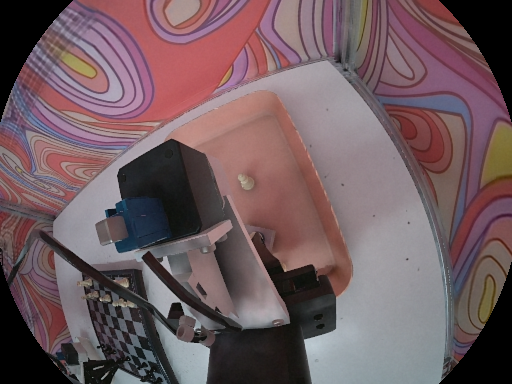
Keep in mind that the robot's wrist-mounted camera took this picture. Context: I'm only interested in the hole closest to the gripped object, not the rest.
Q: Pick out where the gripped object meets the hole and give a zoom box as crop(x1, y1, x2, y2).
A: crop(200, 180, 300, 280)
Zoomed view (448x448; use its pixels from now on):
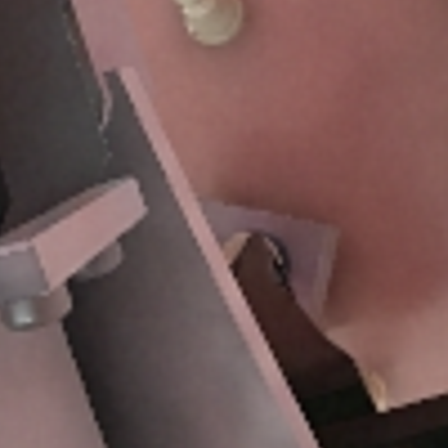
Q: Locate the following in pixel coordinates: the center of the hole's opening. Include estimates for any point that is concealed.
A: (256, 264)
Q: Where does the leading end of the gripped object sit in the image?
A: (249, 263)
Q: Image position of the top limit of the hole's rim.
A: (256, 230)
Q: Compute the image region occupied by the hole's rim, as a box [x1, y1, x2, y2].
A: [223, 230, 289, 297]
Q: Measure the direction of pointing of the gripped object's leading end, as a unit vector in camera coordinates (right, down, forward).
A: [0.14, 0.04, 0.99]
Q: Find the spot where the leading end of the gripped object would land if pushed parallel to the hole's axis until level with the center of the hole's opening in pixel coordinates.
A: (254, 263)
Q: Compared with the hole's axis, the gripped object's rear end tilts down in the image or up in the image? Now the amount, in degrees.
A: Hard to tell from this view: somewhere between 26° up and 47° down. I'd look again from closer, or from another side.
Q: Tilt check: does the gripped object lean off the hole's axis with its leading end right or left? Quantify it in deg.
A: Unclear from this view: somewhere between 70° left and 3° right. A closer look or another angle would help.
